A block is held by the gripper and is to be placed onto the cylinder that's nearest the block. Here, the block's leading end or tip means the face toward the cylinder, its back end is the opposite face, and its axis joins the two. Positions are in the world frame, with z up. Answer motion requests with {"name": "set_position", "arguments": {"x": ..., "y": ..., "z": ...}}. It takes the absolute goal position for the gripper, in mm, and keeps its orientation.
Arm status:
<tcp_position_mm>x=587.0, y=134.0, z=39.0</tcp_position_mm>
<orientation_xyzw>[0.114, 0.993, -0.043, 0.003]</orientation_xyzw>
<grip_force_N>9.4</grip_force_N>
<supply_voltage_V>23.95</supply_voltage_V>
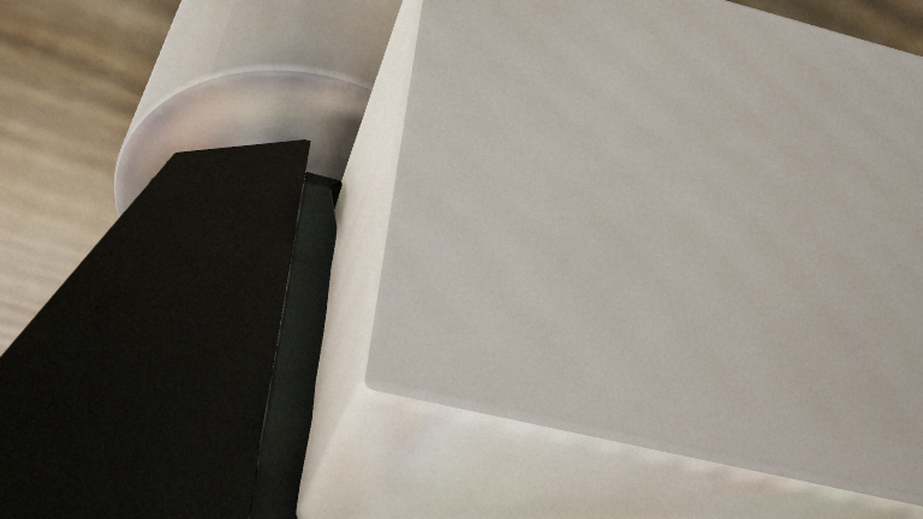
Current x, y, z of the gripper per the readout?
x=587.0, y=134.0, z=39.0

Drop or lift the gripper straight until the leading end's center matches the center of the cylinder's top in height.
{"name": "set_position", "arguments": {"x": 587.0, "y": 134.0, "z": 33.7}}

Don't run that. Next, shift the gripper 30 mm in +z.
{"name": "set_position", "arguments": {"x": 587.0, "y": 134.0, "z": 69.0}}
